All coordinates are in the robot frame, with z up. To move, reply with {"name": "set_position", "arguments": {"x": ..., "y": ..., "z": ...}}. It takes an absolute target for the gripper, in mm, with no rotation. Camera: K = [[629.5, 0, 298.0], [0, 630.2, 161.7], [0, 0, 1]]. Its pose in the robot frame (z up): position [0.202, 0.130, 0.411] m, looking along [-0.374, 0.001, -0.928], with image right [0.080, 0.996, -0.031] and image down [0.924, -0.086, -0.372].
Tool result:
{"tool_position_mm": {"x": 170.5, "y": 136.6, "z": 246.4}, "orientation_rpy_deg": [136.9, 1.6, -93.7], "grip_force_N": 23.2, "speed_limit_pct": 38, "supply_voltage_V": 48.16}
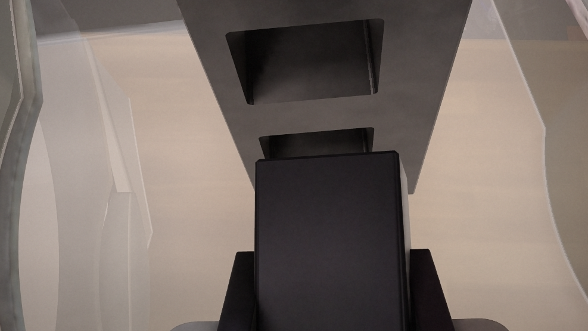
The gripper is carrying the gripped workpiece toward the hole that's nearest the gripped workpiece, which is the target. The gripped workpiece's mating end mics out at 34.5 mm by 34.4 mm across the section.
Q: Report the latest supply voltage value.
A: 48.16 V
